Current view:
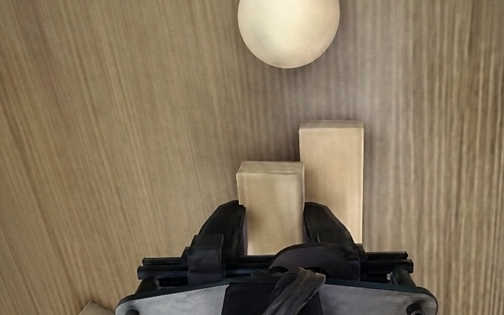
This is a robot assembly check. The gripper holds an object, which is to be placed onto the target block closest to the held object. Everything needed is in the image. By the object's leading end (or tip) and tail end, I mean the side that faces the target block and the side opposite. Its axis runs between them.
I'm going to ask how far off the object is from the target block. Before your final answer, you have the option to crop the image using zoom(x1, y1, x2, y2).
zoom(80, 5, 390, 315)
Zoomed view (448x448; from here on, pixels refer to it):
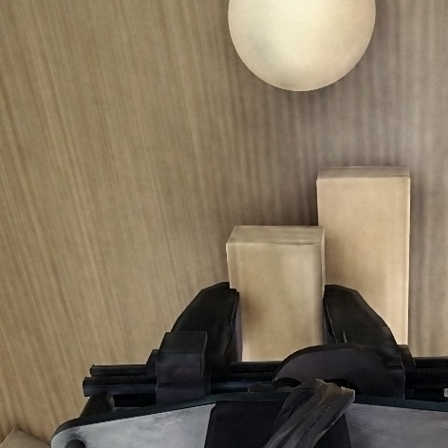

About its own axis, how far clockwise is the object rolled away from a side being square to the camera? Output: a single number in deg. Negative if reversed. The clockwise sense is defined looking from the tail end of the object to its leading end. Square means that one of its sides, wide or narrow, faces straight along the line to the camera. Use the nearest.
-14

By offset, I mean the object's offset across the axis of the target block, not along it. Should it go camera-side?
Yes.

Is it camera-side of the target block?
No.

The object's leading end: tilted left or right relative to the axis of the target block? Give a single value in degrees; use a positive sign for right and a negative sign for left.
-1
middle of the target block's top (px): [364, 303]
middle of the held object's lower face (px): [283, 304]
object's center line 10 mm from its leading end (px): [279, 320]
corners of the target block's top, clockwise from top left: [315, 178], [411, 175], [407, 412], [325, 408]
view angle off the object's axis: 32 degrees
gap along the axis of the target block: 6.2 mm
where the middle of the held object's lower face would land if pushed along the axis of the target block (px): [285, 296]
